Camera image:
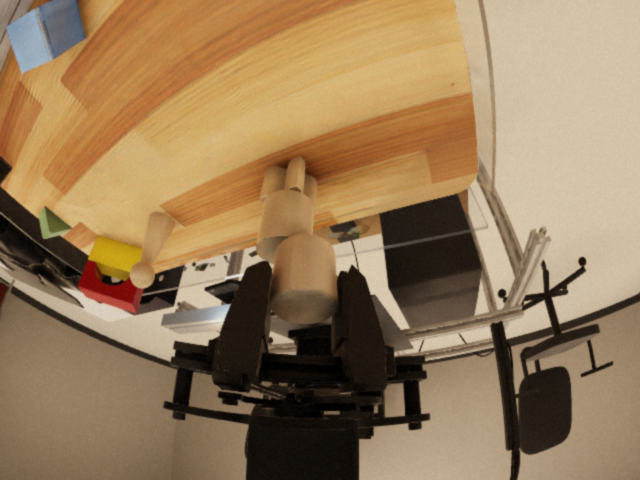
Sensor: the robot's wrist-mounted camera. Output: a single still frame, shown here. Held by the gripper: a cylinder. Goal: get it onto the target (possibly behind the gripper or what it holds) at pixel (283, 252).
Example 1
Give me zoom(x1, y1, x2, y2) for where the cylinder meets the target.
zoom(220, 180, 400, 360)
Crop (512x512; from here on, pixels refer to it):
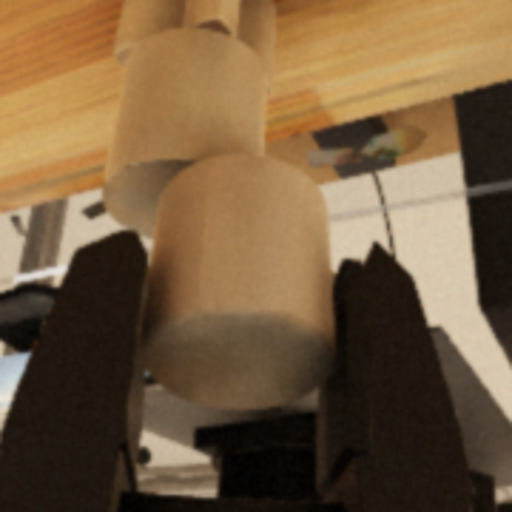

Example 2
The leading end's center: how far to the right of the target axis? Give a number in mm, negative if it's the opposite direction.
11

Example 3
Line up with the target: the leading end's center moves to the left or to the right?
Left

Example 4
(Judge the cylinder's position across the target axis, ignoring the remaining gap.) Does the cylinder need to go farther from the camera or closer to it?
Farther from the camera, by 5 mm.

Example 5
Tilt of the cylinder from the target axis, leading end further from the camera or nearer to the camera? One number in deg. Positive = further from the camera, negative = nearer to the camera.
11
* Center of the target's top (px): [181, 206]
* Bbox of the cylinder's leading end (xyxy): [159, 150, 328, 266]
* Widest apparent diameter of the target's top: 161 px
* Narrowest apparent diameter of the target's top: 86 px
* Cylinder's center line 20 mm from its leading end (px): [239, 307]
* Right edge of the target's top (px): [262, 212]
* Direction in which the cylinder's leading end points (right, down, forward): [0.00, -0.70, 0.72]
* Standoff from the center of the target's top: 4 mm
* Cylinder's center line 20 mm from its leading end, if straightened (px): [237, 319]
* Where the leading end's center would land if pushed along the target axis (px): [244, 194]
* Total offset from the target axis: 12 mm
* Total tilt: 11°
